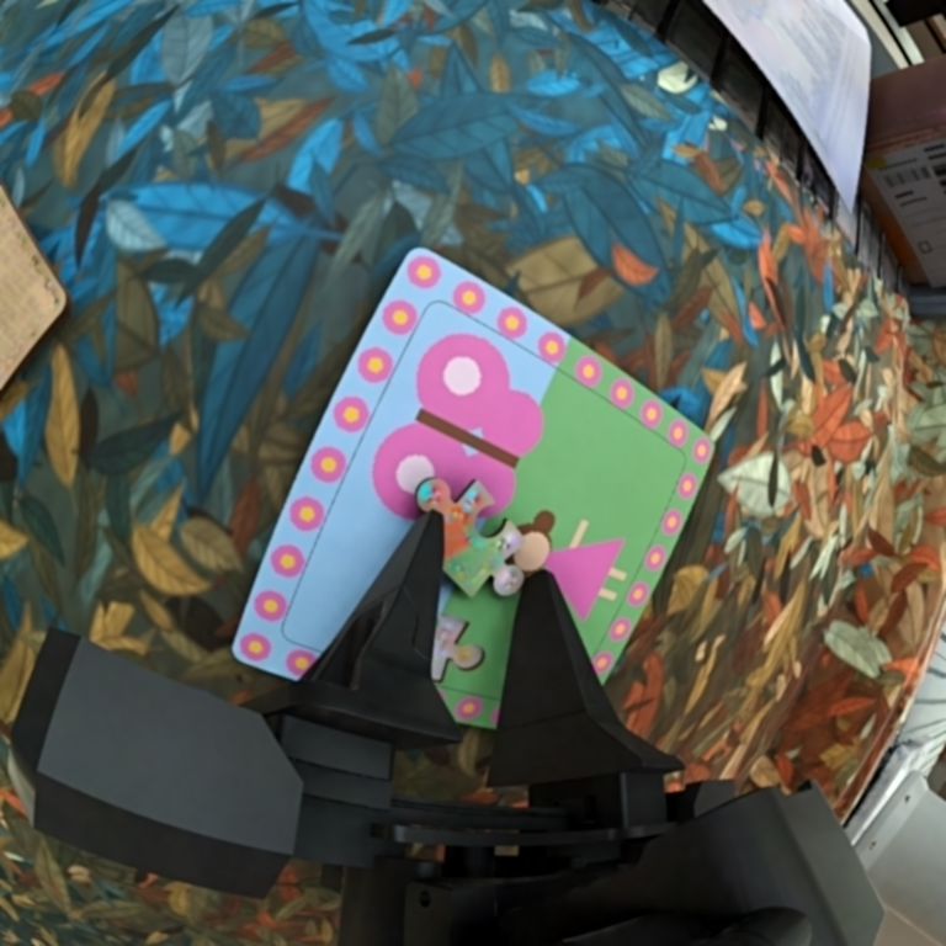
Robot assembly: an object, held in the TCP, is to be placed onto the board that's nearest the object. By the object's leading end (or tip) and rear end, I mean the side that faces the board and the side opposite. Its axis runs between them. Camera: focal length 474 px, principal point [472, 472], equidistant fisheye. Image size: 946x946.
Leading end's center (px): [471, 539]
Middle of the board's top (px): [509, 542]
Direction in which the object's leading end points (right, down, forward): [-0.40, -0.21, 0.89]
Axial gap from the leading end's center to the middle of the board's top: 4.5 mm
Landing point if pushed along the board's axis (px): [467, 535]
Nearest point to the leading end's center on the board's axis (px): [515, 546]
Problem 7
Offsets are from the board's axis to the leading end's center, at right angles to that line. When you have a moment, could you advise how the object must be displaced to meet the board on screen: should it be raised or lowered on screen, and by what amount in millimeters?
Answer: Lowered, 4.2 mm
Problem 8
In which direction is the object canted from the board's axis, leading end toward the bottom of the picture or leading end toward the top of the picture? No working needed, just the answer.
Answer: Up
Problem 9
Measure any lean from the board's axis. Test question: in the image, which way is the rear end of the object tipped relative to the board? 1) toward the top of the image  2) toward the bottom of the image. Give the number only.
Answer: 2
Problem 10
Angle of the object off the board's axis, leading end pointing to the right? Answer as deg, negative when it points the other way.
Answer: -4.9
